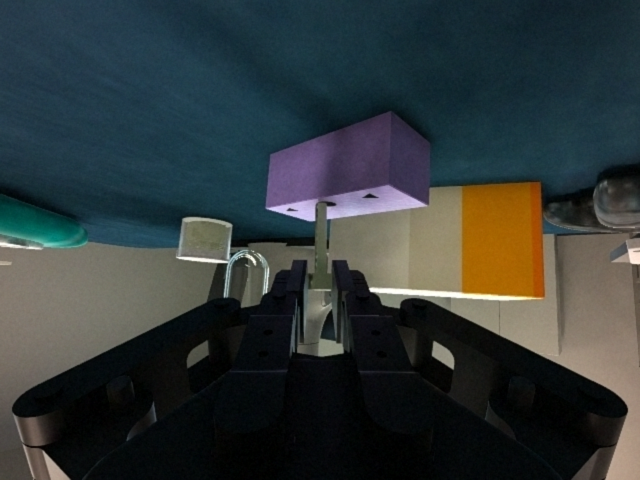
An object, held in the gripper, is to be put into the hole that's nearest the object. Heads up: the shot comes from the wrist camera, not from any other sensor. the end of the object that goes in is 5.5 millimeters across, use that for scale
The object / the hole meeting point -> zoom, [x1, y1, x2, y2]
[270, 170, 370, 270]
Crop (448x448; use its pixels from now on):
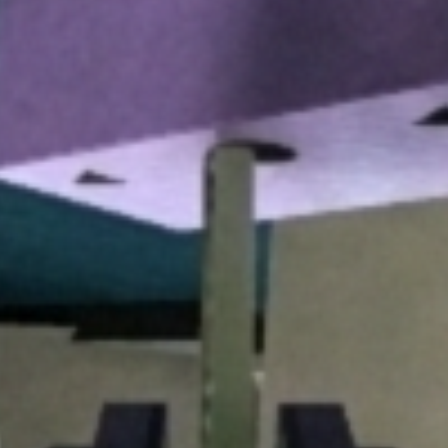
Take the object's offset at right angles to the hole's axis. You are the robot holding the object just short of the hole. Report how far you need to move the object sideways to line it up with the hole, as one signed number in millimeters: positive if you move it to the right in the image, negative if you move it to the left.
+3 mm
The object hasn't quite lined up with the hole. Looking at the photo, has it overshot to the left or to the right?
It has overshot to the left.
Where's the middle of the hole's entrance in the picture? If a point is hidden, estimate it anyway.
(254, 152)
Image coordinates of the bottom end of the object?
(229, 152)
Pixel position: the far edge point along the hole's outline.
(253, 163)
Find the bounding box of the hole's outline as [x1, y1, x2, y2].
[212, 140, 297, 163]
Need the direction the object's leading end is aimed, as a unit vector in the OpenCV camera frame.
[0.01, -0.98, 0.19]
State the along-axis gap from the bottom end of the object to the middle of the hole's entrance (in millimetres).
1 mm
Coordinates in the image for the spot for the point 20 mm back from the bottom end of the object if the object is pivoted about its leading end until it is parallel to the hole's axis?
(216, 332)
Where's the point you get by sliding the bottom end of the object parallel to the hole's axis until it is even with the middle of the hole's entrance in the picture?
(229, 144)
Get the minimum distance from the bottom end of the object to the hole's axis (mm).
4 mm
